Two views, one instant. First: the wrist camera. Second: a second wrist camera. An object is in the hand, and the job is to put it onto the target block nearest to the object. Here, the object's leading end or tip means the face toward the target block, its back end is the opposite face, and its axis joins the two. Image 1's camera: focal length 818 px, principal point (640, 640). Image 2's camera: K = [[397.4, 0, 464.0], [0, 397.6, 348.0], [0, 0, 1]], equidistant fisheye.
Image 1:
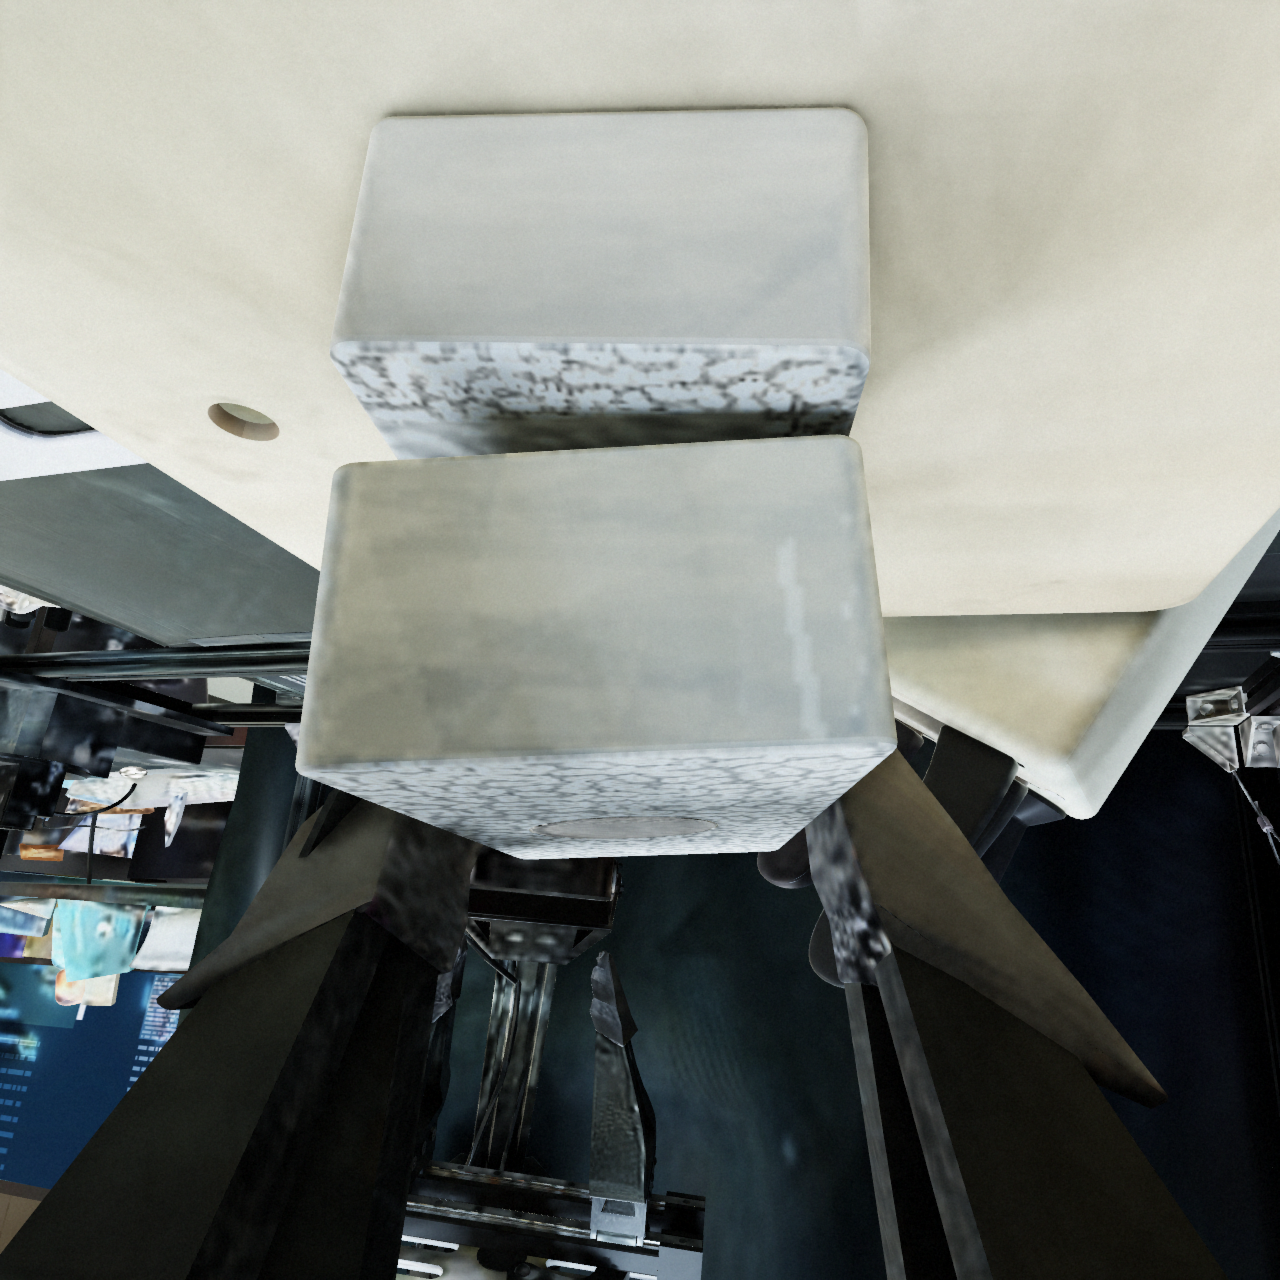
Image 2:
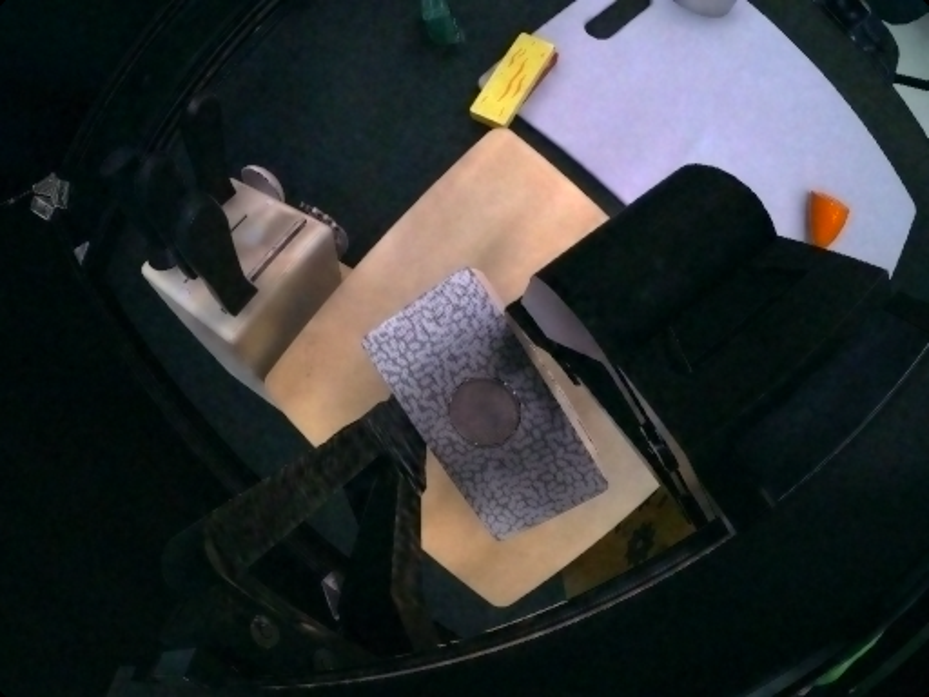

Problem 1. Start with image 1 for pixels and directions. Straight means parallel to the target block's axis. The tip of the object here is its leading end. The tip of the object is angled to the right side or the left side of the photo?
It is angled to the left side.
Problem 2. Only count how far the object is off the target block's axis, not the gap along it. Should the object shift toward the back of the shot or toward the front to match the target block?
Toward the front
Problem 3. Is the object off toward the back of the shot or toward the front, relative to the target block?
Toward the back
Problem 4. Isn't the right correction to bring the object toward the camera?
Yes
